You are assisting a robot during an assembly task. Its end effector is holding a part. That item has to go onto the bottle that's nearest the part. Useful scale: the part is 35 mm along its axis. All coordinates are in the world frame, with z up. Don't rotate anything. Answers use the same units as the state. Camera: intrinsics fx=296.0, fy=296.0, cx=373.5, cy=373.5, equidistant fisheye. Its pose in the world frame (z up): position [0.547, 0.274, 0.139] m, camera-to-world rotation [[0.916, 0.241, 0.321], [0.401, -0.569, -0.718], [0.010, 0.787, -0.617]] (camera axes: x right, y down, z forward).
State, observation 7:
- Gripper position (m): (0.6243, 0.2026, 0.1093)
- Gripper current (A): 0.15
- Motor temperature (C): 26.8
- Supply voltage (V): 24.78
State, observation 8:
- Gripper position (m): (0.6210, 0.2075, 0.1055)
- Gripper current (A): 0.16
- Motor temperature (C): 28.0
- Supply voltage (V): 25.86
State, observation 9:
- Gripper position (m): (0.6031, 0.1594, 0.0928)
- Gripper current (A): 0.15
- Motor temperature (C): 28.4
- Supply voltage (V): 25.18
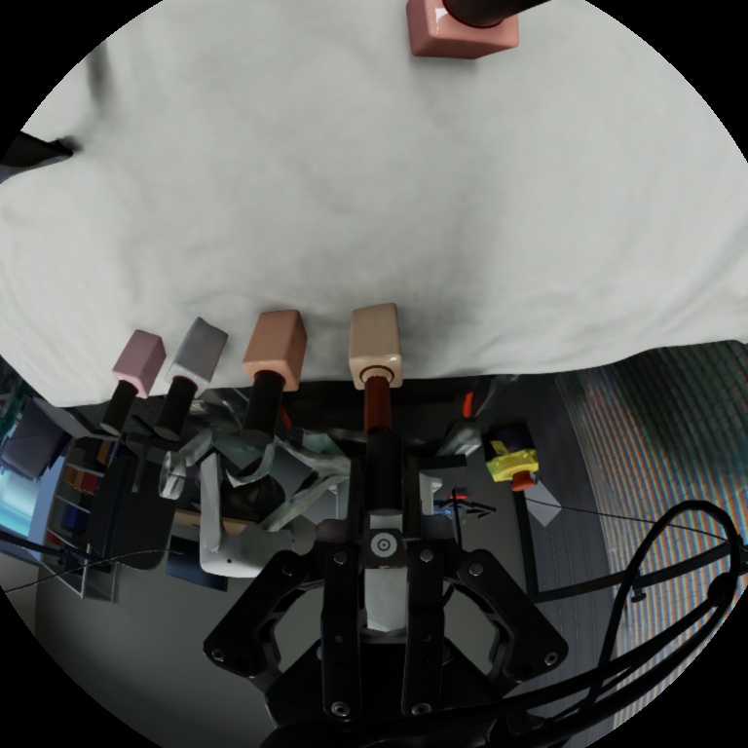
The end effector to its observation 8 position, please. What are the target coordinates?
(0.6210, 0.2075, 0.1055)

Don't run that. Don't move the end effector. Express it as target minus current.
(0.0000, 0.0000, 0.0000)

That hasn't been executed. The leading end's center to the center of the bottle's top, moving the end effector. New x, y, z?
(0.5989, 0.1609, 0.0903)
